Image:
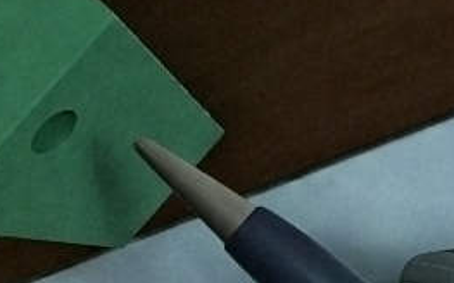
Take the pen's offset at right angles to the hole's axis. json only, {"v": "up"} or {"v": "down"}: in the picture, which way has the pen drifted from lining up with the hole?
{"v": "up"}
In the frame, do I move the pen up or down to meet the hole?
down
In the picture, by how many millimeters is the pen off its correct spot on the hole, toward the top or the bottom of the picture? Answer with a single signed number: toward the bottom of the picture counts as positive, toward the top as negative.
-5.9 mm
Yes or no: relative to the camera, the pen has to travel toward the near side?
No
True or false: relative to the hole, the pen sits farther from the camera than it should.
False
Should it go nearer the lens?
No
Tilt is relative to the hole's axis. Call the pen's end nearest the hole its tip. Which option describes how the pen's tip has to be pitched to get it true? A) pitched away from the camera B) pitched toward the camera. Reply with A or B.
A
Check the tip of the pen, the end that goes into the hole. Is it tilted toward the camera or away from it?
Toward the camera
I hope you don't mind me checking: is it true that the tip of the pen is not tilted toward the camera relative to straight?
No
